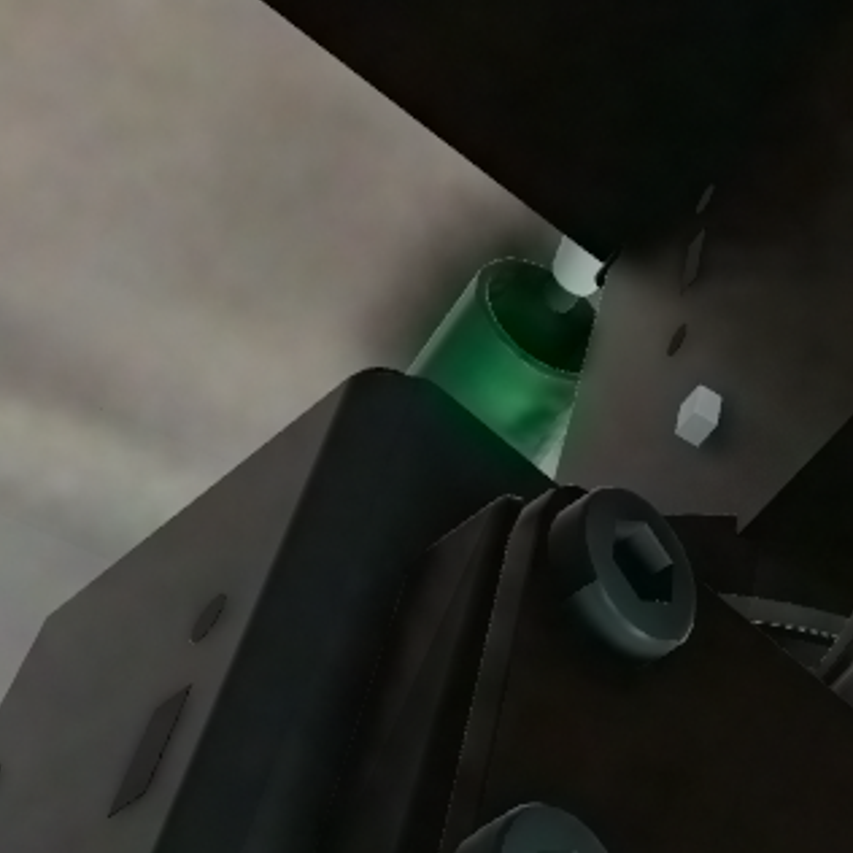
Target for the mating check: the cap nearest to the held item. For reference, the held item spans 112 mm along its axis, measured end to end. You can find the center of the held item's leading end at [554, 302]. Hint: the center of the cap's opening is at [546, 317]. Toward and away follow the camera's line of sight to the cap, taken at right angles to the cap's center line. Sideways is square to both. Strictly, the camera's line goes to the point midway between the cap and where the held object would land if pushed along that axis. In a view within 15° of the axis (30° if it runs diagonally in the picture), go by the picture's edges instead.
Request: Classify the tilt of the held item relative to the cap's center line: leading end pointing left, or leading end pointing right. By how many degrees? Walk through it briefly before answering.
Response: Leading end at [554, 302]
10 mm back along its center line: [603, 235]
If it were straight, that would be at [603, 235]
The difference has a component of 0.3 px right
At about 9.59 px/mm, that's 0.3 / 9.59 = 0.0 mm
Its back end leans asin(0.0 / 10) = 0° that way
Answer: 0 degrees
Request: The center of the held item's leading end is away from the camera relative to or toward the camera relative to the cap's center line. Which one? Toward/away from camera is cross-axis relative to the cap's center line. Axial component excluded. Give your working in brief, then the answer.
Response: Leading end at [554, 302], cap at [546, 317]
Gap along the axis ≈ 0.7 mm
Pushed straight in, it lands at [551, 306]
Its miss has a component of 11.1 px away from the camera
Scale that way ≈ 5.24 px/mm
Offset = 11.1 / 5.24 = 2.1 mm
Answer: away
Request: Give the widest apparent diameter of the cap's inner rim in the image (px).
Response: 133 px
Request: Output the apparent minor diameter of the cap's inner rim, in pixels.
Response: 74 px
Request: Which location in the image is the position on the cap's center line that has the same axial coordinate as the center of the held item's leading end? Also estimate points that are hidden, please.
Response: [549, 312]
